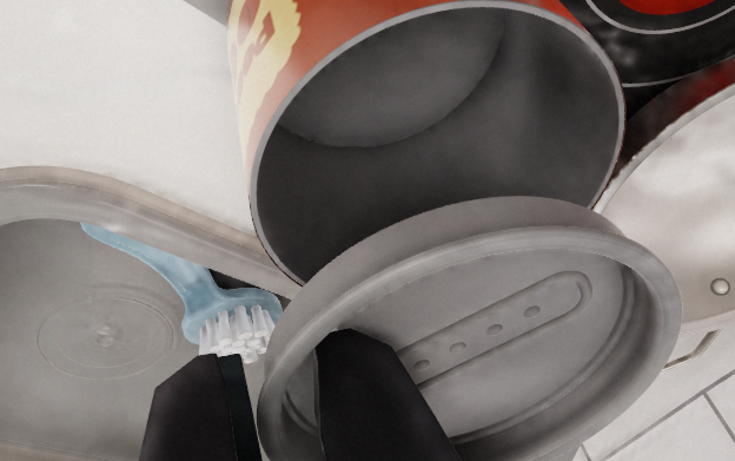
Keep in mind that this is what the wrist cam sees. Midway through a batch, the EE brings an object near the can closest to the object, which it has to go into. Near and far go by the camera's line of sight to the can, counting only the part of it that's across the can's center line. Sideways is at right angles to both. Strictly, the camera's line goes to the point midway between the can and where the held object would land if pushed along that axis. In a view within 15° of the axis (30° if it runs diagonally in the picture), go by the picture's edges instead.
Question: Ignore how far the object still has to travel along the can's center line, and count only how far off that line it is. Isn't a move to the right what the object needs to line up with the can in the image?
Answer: Yes

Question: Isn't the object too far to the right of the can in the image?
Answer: No

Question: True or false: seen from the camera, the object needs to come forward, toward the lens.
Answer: True
